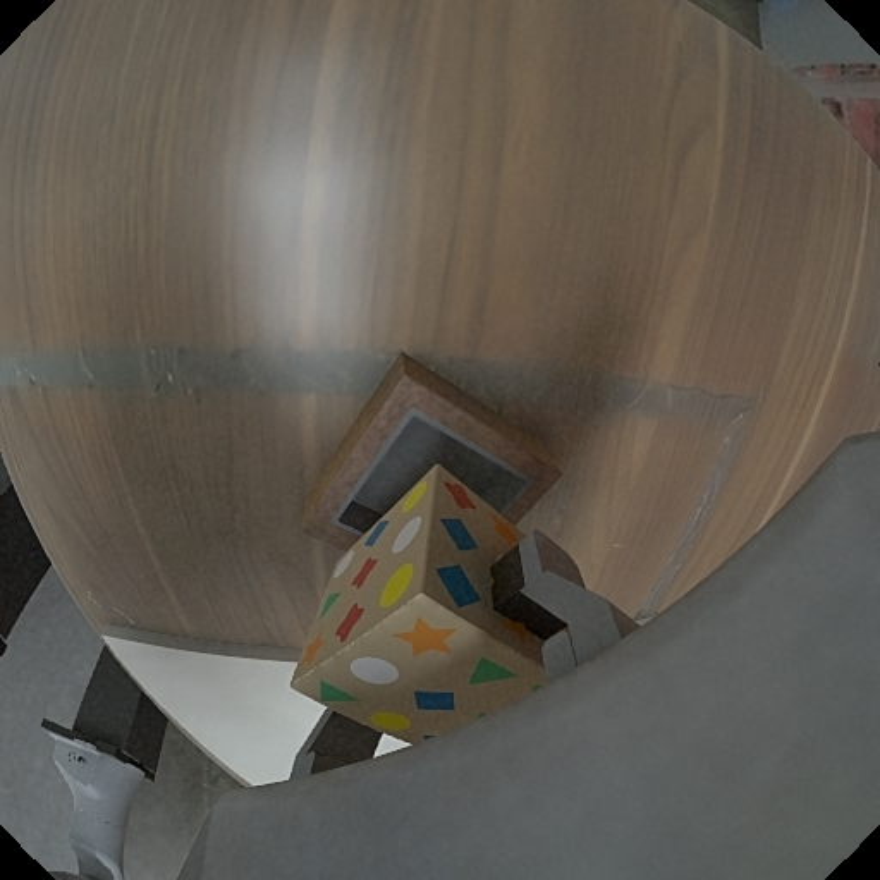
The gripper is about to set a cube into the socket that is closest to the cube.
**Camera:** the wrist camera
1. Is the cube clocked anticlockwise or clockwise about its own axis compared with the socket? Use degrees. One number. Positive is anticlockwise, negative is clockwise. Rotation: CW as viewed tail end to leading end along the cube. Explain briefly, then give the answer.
Across its leading end, its midline runs from (381, 516) to (499, 599)
Matched to the socket, that would run from (376, 522) to (504, 595)
So it's rolled about 6° clockwise
=> -6
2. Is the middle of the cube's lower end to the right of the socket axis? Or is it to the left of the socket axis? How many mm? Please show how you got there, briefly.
Leading end at (444, 562), socket at (432, 502)
Gap along the axis ≈ 32.4 mm
Pushed straight in, it lands at (433, 504)
Its miss has a component of 0.6 px to the right
Scale that way ≈ 2.49 px/mm
Offset = 0.6 / 2.49 = 0.2 mm
=> right, 0.2 mm
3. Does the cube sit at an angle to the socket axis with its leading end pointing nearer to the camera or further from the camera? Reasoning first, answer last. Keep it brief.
If it were straight, the cube would be seen about 47° from end-on
It's seen about 40° from end-on
Its tail end leans 47 - 40 = 7° nearer to the camera, so its leading end points further from the camera
=> further
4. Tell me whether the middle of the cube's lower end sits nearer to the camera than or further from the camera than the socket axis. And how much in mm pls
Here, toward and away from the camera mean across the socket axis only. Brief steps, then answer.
Leading end at (444, 562), socket at (432, 502)
Gap along the axis ≈ 32.4 mm
Pushed straight in, it lands at (433, 504)
Its miss has a component of 2.2 px further from the camera
Scale that way ≈ 1.95 px/mm
Offset = 2.2 / 1.95 = 1.1 mm
=> further, 1.1 mm
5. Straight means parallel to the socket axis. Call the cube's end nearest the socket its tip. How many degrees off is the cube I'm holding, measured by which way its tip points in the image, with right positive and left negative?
9°
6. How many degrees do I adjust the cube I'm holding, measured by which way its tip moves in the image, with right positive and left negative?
-9°
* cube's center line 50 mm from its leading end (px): (435, 687)
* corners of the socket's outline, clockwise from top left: (413, 414), (527, 482), (446, 568), (337, 520)
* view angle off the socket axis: 38 degrees
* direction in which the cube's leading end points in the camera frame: [0.05, -0.39, 0.92]
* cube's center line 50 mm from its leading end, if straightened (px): (470, 695)
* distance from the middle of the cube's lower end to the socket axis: 1.1 mm
